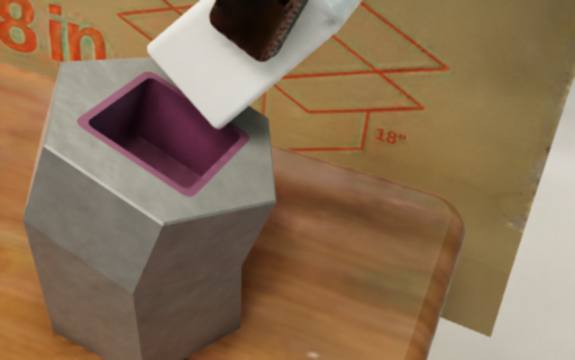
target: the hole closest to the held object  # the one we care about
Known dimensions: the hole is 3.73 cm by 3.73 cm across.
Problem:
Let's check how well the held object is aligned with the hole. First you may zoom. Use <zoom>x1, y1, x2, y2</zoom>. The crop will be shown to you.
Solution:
<zoom>40, 0, 350, 310</zoom>
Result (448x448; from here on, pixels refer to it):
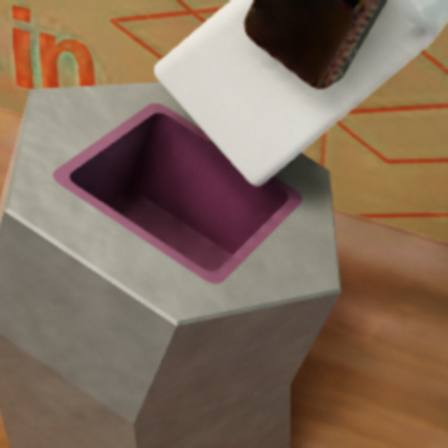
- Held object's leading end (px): [237, 97]
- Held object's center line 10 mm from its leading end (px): [264, 75]
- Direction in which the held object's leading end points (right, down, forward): [-0.67, 0.40, 0.63]
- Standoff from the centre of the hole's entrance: 11 mm
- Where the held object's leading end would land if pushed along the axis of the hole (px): [223, 132]
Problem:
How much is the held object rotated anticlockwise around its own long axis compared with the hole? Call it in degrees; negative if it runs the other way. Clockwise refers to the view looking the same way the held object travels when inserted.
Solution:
4
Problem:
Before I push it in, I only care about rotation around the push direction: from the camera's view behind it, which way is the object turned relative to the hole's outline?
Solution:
Counterclockwise
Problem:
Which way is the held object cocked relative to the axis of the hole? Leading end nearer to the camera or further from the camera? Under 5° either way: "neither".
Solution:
Further
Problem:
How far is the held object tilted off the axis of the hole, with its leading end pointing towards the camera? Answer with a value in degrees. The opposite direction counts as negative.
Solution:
-10
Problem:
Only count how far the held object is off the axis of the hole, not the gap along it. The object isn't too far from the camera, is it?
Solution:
Yes, it is.
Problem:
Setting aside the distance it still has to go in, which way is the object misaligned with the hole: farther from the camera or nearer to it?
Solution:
Farther
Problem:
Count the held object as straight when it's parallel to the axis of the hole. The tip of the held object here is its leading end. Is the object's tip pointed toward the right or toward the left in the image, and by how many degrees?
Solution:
Toward the left, 22°
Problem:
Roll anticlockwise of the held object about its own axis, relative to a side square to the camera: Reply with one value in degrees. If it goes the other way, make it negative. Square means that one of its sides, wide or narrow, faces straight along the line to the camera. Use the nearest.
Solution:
4
